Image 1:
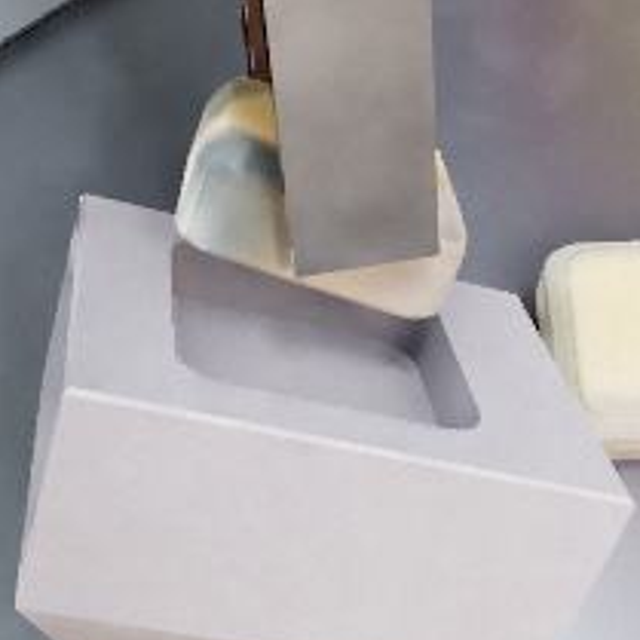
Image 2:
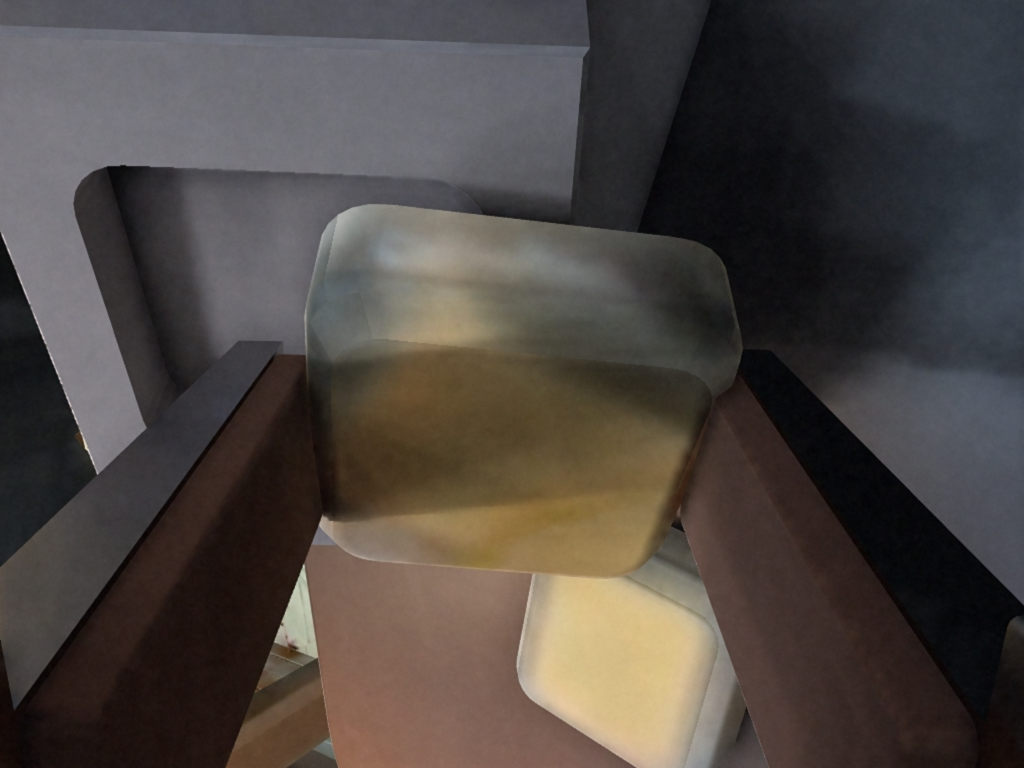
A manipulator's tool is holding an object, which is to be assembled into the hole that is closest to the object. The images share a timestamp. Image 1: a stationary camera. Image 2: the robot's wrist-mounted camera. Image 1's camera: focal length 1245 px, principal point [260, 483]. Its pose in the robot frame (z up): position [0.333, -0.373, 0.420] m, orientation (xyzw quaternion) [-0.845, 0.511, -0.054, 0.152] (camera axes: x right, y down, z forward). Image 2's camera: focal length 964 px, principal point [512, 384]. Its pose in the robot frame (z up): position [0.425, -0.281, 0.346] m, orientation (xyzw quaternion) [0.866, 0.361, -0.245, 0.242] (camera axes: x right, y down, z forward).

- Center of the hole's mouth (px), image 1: [318, 328]
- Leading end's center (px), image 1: [304, 236]
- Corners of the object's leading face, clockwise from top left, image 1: [187, 153], [413, 231], [440, 332], [169, 243]
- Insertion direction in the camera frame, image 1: [-0.27, 0.80, 0.53]
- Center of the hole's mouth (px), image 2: [299, 336]
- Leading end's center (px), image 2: [508, 362]
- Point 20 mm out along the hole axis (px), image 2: [253, 501]
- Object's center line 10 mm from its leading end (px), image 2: [507, 446]
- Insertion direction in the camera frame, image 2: [0.02, -0.68, 0.73]
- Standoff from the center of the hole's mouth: 3.0 mm
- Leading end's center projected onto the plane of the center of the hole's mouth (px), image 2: [509, 340]
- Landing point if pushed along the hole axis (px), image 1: [297, 257]
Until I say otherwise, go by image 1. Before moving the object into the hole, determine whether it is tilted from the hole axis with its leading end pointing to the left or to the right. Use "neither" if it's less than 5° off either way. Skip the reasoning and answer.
neither
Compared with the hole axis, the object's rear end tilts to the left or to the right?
Right
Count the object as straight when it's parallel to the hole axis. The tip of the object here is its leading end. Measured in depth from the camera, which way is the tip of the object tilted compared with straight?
Toward the camera
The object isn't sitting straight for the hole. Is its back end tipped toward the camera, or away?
Away
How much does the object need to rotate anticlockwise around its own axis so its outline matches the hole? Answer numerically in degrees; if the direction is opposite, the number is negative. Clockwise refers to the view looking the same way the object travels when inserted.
6
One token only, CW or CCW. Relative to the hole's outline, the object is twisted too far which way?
CW
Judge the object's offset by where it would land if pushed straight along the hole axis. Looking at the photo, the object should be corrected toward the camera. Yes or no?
Yes
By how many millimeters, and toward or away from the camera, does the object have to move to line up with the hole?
18.9 mm toward the camera.
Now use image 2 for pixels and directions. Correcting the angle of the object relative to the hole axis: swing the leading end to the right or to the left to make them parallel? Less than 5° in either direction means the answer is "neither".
neither
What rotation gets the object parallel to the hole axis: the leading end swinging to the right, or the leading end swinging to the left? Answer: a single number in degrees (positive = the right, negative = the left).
1
